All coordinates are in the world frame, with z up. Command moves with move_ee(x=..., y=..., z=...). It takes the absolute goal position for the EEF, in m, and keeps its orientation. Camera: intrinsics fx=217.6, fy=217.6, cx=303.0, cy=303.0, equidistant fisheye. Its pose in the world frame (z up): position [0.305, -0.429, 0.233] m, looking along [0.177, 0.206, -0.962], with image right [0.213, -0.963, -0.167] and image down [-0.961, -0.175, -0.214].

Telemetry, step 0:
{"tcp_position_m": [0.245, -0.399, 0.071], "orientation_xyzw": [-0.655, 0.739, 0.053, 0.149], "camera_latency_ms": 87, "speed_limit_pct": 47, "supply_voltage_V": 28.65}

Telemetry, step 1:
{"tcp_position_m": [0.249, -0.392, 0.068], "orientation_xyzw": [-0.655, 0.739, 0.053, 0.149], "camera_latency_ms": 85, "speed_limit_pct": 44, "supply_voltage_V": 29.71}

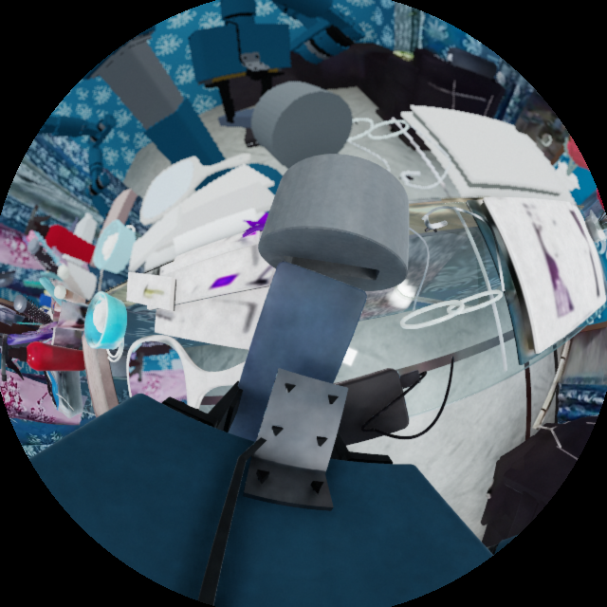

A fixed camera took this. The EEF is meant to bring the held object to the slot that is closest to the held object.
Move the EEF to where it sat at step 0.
move_ee(x=0.245, y=-0.399, z=0.071)

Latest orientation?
[-0.655, 0.739, 0.053, 0.149]

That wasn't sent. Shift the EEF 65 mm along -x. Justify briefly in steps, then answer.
Now at [0.249, -0.392, 0.068]
Move by [-0.065, 0.000, 0.000]
x: 0.249 - 0.065 = 0.184
y: -0.392 + 0.000 = -0.392
z: 0.068 + 0.000 = 0.068
=> move_ee(x=0.184, y=-0.392, z=0.068)
